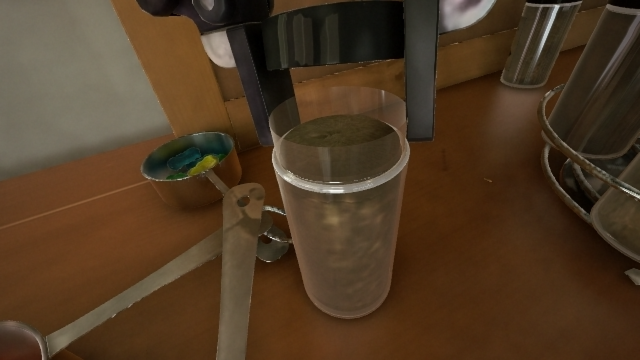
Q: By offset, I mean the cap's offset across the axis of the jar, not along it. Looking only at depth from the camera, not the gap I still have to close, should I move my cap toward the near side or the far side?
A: Toward the near side.
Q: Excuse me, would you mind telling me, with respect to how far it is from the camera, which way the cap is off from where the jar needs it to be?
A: Too far from the camera
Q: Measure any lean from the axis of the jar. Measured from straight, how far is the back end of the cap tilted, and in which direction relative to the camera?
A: 15°, away from the camera
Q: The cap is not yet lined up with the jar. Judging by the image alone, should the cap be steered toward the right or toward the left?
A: Toward the left
